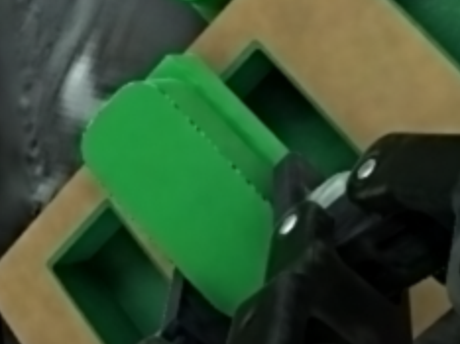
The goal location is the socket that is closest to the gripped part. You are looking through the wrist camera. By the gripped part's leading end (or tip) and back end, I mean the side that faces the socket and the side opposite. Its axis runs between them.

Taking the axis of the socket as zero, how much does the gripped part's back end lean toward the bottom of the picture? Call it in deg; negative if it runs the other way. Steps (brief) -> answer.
Leading end at (235, 175)
30 mm back along its center line: (197, 196)
If it were straight, that would be at (183, 177)
The difference has a component of 19.3 px toward the bottom of the picture
At about 4.33 px/mm, that's 19.3 / 4.33 = 4.5 mm
Its back end leans asin(4.5 / 30) = 9° that way, so its leading end points toward the top of the picture
Answer: 9

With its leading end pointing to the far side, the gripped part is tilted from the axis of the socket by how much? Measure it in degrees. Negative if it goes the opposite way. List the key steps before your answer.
If it were straight, the gripped part would be seen about 24° from end-on
It's seen about 19° from end-on
Its back end leans 24 - 19 = 5° to the near side, so its leading end points to the far side
Answer: 5

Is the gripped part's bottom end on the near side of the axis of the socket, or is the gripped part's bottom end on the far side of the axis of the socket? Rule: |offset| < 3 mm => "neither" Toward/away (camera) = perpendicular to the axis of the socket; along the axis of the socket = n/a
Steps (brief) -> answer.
Leading end at (235, 175), socket at (292, 168)
Gap along the axis ≈ 10.2 mm
Pushed straight in, it lands at (249, 174)
Its miss has a component of 42.9 px to the far side
Scale that way ≈ 3.35 px/mm
Offset = 42.9 / 3.35 = 12.8 mm
Answer: far side

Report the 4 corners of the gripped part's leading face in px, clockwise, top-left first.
(193, 52), (357, 221), (275, 295), (122, 131)

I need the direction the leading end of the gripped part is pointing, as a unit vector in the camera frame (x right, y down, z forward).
[0.33, -0.08, 0.94]
